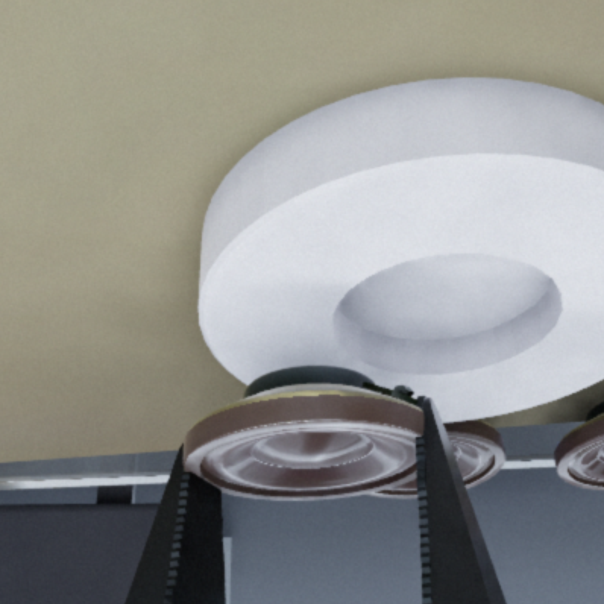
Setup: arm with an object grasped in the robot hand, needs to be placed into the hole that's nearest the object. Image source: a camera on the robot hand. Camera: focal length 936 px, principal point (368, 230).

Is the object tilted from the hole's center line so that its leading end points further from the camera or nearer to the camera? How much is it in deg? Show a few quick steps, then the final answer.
If it were straight, the object would be seen about 63° from end-on
It's seen about 68° from end-on
Its back end leans 68 - 63 = 5° further from the camera, so its leading end points nearer to the camera
Answer: nearer, 5°

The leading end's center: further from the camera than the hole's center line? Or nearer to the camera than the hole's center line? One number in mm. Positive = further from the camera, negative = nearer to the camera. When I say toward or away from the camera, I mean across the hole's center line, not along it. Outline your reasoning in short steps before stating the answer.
Leading end at (310, 388), hole at (447, 319)
Gap along the axis ≈ 10.0 mm
Pushed straight in, it lands at (308, 325)
Its miss has a component of 5.8 px nearer to the camera
Scale that way ≈ 3.65 px/mm
Offset = 5.8 / 3.65 = 1.6 mm
Answer: -1.6

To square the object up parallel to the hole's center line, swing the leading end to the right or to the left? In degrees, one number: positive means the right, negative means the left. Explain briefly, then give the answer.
Leading end at (310, 388)
10 mm back along its center line: (313, 461)
If it were straight, that would be at (312, 459)
The difference has a component of 0.4 px to the left
At about 7.78 px/mm, that's 0.4 / 7.78 = 0.1 mm
Its back end leans asin(0.1 / 10) = 1° that way, so its leading end points to the right
Answer: -1
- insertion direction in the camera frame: [-0.06, -0.80, 0.60]
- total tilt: 6°
